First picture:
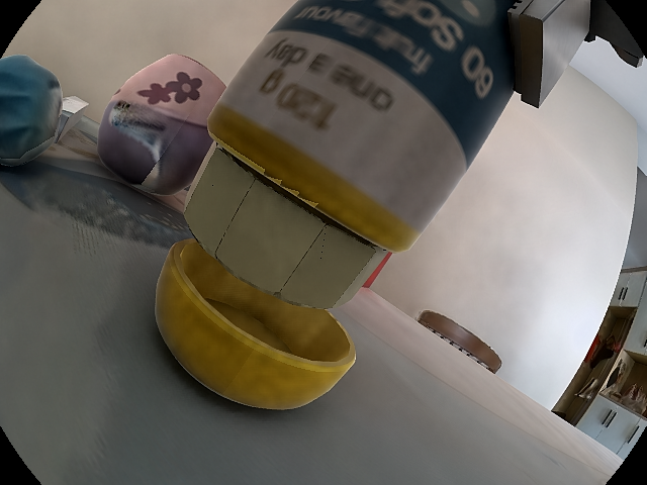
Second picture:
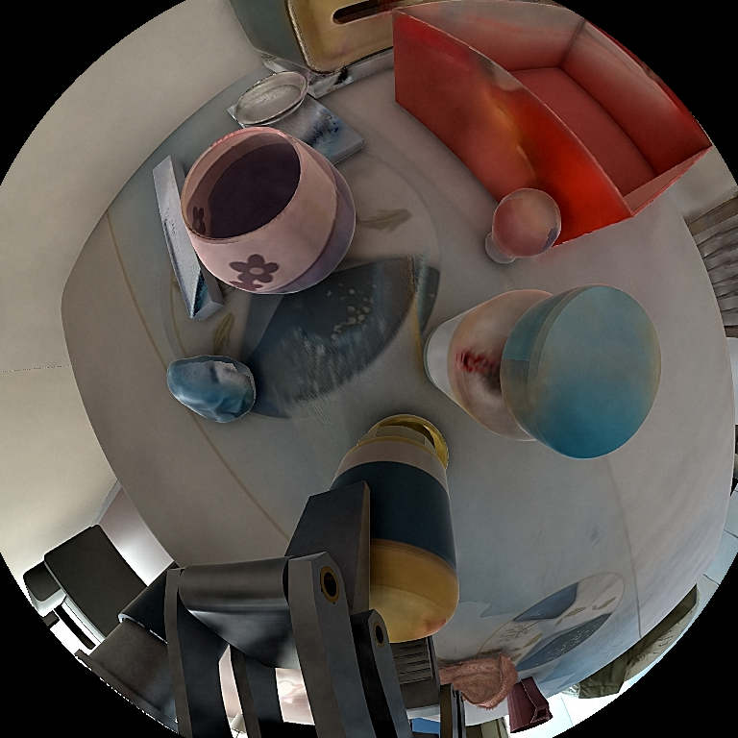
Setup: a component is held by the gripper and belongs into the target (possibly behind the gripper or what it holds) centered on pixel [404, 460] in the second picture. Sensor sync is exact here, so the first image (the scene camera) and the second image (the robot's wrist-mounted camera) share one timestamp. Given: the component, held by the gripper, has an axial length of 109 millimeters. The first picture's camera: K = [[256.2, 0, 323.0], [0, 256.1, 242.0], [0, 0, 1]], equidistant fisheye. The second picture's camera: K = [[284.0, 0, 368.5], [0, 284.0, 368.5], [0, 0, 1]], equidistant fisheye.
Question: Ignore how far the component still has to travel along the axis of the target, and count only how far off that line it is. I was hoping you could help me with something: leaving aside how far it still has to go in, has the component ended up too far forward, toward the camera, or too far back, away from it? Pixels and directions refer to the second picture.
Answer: forward

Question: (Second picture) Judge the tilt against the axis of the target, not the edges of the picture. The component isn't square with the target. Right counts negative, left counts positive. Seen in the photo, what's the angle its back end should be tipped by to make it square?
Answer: -5.9°

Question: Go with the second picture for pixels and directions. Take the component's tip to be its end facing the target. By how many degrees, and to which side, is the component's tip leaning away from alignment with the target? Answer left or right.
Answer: 5.9 degrees, right

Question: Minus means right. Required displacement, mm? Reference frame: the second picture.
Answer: -6.1 mm

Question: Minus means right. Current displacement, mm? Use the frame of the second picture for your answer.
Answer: 6.1 mm

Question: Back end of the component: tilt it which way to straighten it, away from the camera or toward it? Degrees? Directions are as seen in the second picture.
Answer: Toward the camera, 10.9°
